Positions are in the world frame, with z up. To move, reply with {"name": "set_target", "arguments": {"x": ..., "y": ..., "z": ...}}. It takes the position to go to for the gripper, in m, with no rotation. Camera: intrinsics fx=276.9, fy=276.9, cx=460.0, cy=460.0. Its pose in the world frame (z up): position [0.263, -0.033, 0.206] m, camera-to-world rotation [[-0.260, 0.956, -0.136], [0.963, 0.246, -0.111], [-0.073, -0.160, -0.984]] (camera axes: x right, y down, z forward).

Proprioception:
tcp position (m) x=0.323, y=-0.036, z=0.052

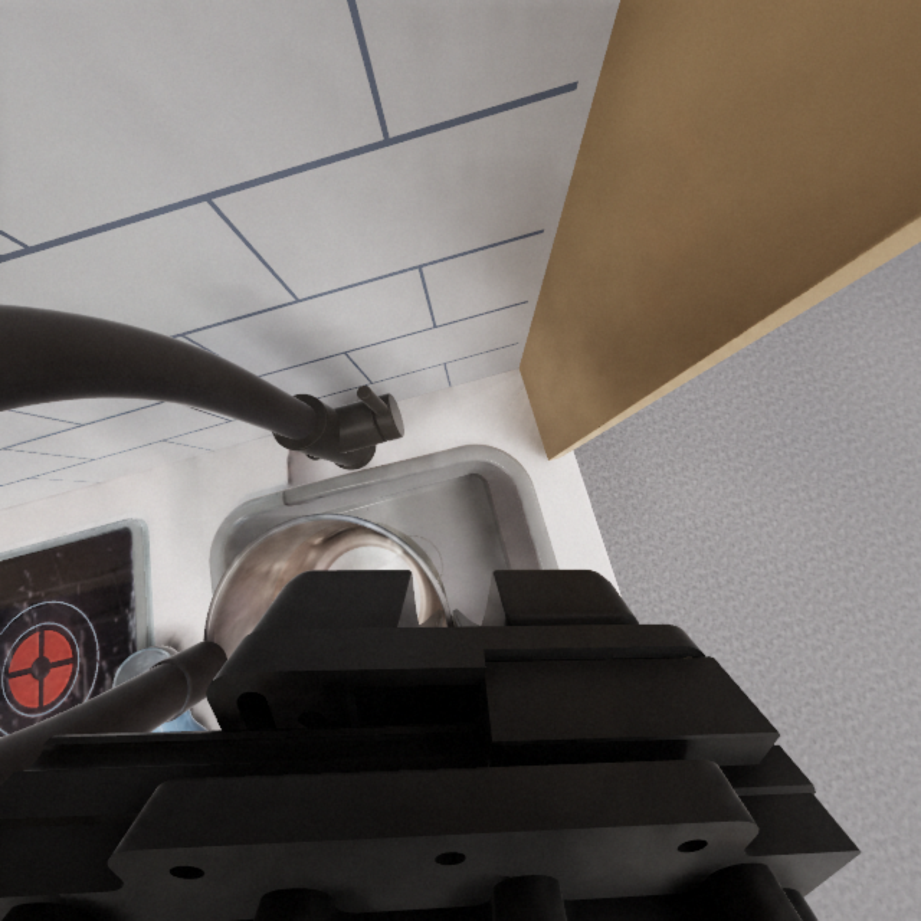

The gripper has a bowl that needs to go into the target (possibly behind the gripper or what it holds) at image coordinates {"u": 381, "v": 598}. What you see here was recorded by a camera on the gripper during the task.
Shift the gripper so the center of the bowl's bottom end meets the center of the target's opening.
{"name": "set_target", "arguments": {"x": 0.328, "y": -0.034, "z": 0.033}}
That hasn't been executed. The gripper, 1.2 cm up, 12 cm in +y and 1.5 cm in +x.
{"name": "set_target", "arguments": {"x": 0.338, "y": 0.084, "z": 0.064}}
